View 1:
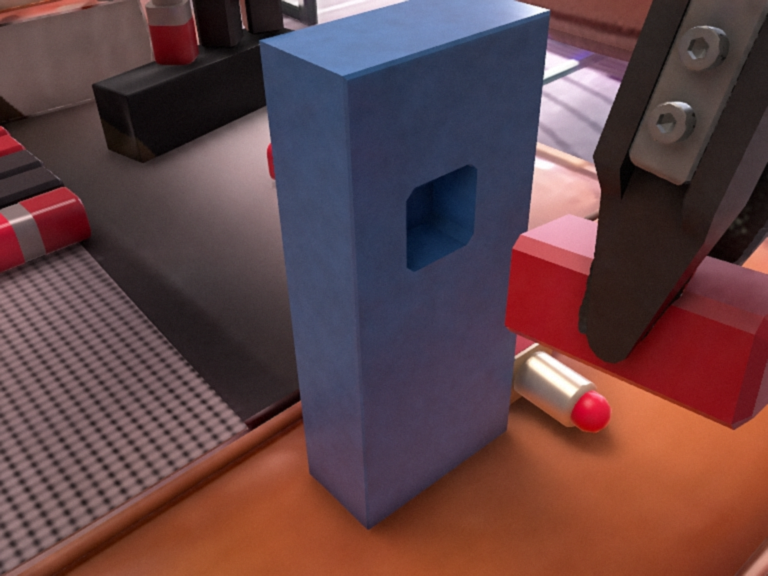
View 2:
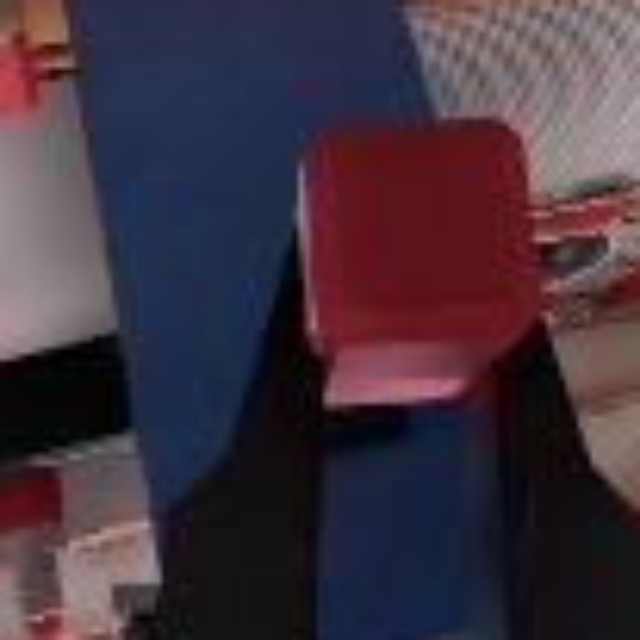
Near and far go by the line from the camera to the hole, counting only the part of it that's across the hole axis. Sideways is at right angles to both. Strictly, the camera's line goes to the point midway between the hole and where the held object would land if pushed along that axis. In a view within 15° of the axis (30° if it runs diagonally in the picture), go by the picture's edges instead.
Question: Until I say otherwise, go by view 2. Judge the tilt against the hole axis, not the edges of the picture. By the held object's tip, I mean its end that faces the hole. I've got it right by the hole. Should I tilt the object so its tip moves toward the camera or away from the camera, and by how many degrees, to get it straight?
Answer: Tip toward the camera, 7°
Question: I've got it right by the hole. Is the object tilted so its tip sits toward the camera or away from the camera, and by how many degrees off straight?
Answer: Tip away from the camera, 7°
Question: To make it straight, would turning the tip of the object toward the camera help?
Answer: Yes
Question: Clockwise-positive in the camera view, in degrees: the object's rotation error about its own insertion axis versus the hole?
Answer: 8°
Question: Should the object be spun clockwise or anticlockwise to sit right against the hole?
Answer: anticlockwise
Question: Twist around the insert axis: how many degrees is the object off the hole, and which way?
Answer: 8°, clockwise
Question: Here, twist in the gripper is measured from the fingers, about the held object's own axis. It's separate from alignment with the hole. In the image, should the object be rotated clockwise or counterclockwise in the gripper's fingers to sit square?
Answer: clockwise
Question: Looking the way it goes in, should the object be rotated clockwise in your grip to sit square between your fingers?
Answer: Yes
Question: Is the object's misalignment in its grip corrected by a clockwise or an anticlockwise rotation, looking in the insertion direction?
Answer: Clockwise
